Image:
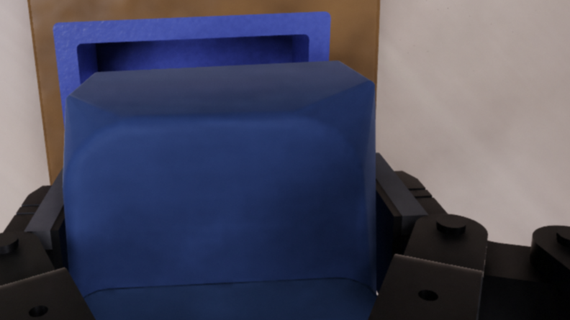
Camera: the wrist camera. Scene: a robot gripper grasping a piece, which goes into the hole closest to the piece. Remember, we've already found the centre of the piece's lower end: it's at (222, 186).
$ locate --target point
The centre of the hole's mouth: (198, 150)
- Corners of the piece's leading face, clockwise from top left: (92, 71), (341, 59), (341, 291), (113, 302)
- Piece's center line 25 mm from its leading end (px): (225, 223)
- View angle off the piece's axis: 20°
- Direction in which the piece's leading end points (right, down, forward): [-0.01, -0.21, 0.98]
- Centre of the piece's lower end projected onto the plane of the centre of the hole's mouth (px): (220, 161)
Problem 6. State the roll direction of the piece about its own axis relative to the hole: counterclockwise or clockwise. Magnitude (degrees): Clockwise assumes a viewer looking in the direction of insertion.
0°
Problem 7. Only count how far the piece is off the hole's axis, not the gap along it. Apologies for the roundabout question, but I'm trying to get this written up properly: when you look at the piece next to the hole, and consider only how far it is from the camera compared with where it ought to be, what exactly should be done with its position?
Move it closer to the camera
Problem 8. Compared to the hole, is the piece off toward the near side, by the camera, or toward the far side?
Toward the far side, 3.9 mm.
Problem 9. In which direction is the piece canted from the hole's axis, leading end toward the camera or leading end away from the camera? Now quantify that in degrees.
4° away
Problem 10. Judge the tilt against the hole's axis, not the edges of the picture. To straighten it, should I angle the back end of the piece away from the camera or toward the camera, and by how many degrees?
Away from the camera, 4 degrees
